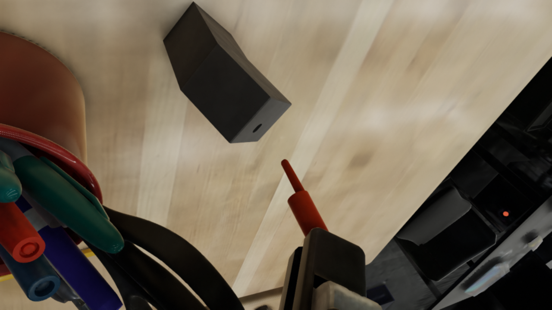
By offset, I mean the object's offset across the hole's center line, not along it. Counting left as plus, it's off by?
1.6 mm
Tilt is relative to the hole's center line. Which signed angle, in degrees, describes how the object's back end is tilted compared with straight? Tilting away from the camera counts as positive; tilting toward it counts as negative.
-26.8°
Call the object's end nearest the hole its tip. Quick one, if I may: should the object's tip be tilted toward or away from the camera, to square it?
Toward
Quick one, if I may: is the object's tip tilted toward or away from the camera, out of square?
Away
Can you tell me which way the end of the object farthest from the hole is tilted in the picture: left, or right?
Left
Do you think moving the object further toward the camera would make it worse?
Yes
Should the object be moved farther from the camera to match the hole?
Yes
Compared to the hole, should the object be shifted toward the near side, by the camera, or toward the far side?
Toward the far side, 7.4 mm.
